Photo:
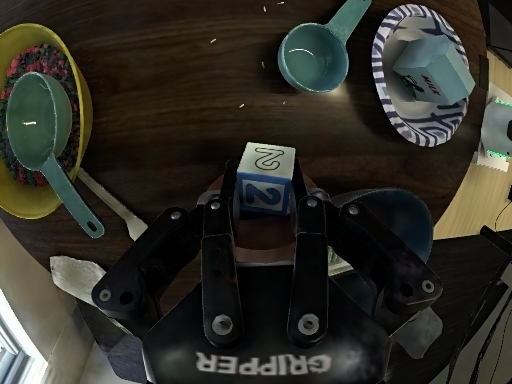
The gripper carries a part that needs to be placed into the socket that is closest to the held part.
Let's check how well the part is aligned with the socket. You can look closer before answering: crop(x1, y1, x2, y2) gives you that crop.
crop(220, 150, 320, 250)
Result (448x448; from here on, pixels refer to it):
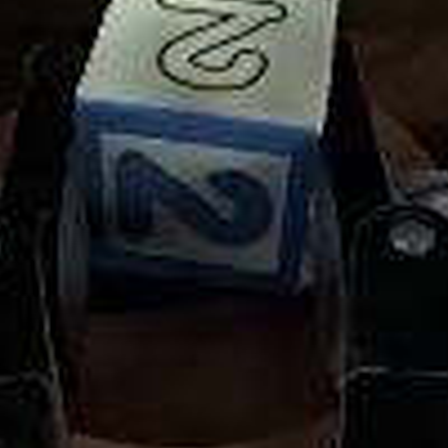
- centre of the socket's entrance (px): [186, 217]
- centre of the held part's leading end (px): [205, 204]
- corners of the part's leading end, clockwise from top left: [125, 121], [316, 146], [298, 299], [80, 268]
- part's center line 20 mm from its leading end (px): [211, 99]
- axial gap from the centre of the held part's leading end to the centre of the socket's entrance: 2.7 mm
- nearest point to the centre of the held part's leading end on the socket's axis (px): [186, 204]
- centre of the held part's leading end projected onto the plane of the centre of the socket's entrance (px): [205, 217]
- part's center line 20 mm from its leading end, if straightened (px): [200, 97]
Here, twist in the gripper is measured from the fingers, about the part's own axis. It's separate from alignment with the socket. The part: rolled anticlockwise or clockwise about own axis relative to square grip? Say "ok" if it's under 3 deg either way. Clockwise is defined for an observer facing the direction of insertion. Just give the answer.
clockwise
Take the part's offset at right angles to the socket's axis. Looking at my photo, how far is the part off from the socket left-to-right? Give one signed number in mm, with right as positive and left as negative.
+2.8 mm
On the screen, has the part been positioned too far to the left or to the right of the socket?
It has been positioned too far to the right.
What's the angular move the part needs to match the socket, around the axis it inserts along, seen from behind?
19 degrees counterclockwise
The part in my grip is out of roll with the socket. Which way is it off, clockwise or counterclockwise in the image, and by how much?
Clockwise, by 19°.
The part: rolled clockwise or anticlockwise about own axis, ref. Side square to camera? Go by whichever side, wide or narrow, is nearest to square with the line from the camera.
clockwise
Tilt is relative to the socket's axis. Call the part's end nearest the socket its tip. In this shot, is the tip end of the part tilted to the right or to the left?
It's tilted to the left.
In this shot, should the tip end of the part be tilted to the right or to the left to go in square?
It should be tilted to the right.
